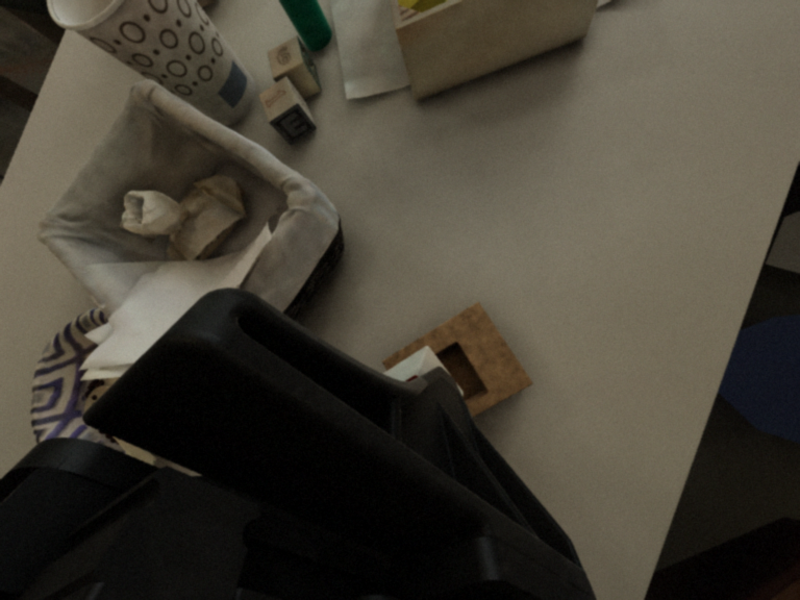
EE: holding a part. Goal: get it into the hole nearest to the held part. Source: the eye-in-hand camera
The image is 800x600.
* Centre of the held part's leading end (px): [421, 383]
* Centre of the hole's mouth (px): [447, 380]
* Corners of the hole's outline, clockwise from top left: [409, 369], [456, 340], [489, 392], [438, 420]
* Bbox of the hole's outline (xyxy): [409, 340, 489, 420]
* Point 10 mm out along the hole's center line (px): [446, 382]
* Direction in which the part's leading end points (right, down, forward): [0.23, -0.23, 0.94]
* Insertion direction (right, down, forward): [0.25, 0.12, 0.96]
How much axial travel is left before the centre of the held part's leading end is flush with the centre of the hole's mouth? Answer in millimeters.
Can't tell exactly when looking along the axis: about 27 to 47 mm. A look from the side would settle it.
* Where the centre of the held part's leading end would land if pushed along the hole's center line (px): [433, 374]
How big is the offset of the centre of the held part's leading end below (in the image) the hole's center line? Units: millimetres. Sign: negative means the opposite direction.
-3
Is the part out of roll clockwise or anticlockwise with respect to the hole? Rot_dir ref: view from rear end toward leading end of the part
Anticlockwise
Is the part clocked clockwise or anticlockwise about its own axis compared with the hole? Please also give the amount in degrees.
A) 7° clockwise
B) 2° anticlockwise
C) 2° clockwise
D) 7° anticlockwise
B
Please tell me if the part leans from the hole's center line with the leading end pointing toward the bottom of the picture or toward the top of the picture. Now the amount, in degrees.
Can't tell exactly from this view: probably between 26° up and 4° down. I'd look again from closer, or from another side.
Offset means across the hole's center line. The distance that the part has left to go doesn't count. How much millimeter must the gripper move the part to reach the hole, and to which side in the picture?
9 mm to the right
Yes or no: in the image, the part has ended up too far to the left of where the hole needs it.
Yes
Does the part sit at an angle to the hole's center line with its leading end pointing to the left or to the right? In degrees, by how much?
Unclear from this view: somewhere between 13° left and 17° right. I'd look again from closer, or from another side.
